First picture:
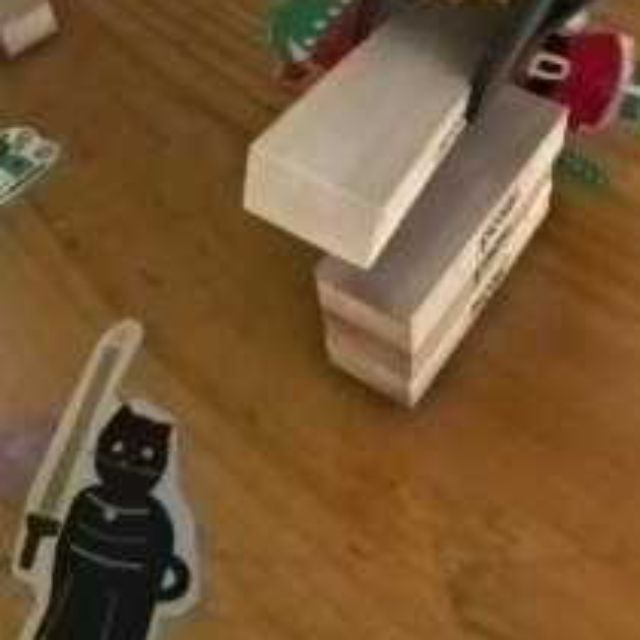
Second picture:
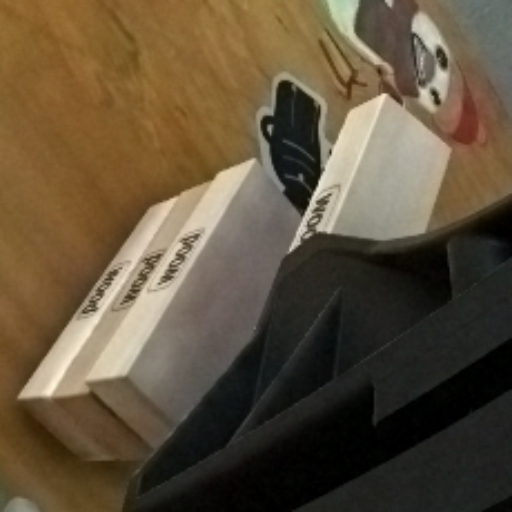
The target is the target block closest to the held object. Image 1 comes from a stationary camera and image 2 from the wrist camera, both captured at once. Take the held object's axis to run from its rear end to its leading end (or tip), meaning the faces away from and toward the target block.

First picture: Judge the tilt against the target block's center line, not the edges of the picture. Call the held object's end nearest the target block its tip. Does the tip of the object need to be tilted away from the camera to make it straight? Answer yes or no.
yes

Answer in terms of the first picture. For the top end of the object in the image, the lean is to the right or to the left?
right

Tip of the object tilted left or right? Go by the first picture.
Left

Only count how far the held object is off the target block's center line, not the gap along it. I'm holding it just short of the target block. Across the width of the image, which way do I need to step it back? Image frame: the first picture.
To the right.

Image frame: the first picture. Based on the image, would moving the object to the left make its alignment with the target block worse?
Yes

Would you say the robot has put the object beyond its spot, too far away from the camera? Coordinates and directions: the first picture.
No

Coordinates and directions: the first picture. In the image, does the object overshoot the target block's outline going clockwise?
No.

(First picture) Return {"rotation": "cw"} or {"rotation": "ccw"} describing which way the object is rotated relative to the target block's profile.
{"rotation": "ccw"}
